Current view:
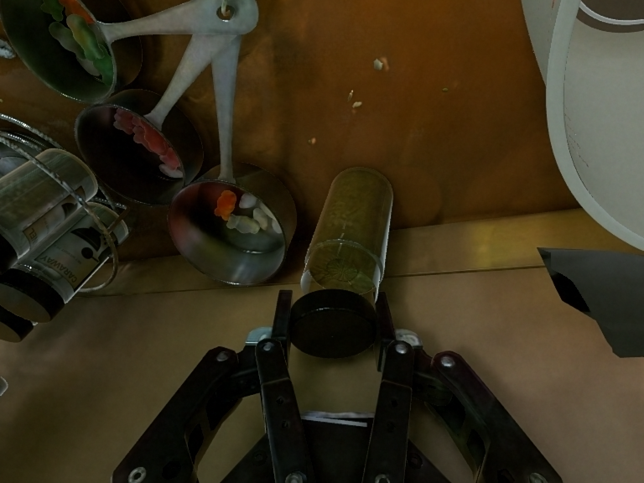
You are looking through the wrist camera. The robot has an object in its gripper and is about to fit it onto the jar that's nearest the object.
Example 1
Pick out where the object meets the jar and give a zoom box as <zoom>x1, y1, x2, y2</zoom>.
<zoom>260, 190, 420, 350</zoom>
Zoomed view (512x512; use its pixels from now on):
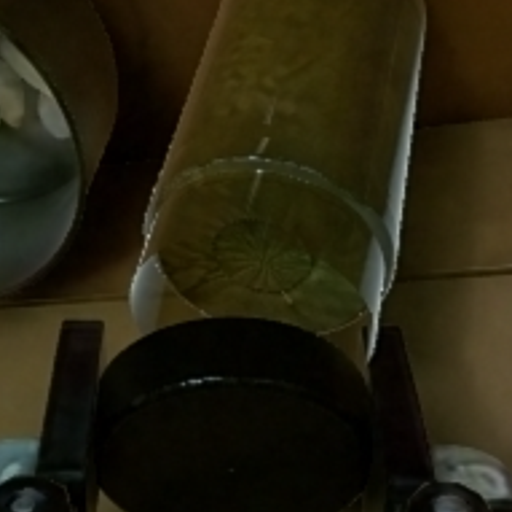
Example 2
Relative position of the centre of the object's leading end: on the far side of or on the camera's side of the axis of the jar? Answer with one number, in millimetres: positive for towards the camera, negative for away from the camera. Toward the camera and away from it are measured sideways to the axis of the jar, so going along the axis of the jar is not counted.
-14
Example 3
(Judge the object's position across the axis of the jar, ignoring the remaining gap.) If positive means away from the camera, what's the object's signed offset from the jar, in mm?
+14 mm
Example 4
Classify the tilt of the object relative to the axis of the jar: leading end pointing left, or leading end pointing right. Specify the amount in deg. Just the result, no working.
left, 11.6°
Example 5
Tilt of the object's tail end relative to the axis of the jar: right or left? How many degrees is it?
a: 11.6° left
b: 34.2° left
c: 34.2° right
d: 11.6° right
d
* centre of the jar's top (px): (264, 263)
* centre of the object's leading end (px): (231, 404)
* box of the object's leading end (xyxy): [95, 315, 367, 479]
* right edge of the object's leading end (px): (364, 415)
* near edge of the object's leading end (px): (251, 315)
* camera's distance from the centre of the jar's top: 19.1 cm
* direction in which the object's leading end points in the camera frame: [0.01, -0.67, 0.74]
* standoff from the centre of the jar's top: 19 mm
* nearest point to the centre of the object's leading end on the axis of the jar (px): (243, 352)
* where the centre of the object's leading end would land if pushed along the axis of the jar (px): (252, 315)
